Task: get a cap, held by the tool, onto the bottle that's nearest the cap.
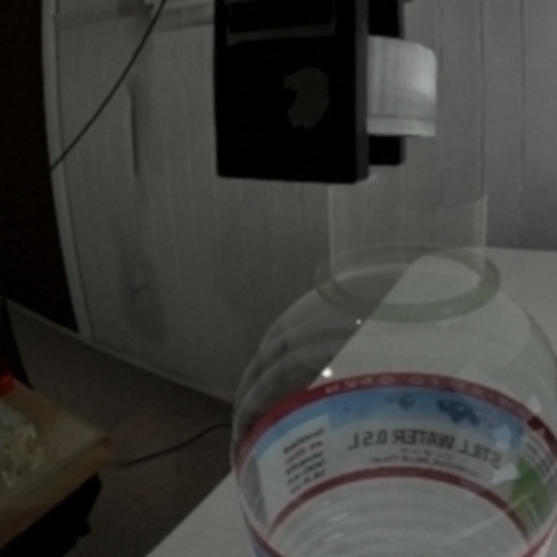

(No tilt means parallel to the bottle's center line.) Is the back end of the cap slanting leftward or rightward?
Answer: It slants rightward.

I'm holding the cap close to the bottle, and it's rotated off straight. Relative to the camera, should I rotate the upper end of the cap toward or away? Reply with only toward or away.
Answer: toward

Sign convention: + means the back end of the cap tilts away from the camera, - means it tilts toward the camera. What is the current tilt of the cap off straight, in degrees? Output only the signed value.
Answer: +8

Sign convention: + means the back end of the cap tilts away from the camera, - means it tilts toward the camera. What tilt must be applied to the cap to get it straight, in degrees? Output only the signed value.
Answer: -8

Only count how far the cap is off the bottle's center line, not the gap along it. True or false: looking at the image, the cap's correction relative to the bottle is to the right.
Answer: True

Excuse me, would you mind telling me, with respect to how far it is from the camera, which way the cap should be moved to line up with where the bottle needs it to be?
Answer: Nearer the camera
